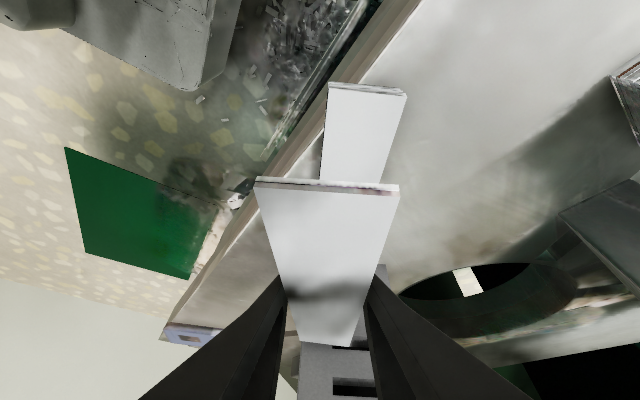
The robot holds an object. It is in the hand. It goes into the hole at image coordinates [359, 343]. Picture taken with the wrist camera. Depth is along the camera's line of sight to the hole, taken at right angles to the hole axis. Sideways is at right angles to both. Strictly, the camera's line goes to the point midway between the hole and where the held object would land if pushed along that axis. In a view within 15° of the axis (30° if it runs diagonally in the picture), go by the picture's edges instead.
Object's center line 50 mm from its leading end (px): (324, 318)
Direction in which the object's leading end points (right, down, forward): [0.01, 0.70, 0.71]
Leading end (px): (324, 340)
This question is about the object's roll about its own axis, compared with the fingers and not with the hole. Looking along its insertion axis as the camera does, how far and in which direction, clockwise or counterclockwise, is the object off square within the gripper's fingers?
It's 6.3° clockwise off square in the fingers.
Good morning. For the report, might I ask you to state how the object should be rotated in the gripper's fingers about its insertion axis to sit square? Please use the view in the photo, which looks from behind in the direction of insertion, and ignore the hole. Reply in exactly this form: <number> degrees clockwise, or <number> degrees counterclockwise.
6.3 degrees counterclockwise
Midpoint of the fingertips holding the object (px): (324, 279)
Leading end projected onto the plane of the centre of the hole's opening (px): (324, 341)
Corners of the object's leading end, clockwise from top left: (300, 334), (349, 340), (349, 347), (299, 340)
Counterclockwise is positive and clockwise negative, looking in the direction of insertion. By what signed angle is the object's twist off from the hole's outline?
-4.5°
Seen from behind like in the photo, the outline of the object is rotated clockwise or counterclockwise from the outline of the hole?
clockwise
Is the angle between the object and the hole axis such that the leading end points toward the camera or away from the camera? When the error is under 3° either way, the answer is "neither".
Away
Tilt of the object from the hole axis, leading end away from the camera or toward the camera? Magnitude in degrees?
Away, 6.3°
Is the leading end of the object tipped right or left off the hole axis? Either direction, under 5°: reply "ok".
ok
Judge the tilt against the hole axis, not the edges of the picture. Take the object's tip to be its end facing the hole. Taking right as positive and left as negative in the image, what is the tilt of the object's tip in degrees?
2.8°
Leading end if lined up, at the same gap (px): (360, 342)
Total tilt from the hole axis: 6.8°
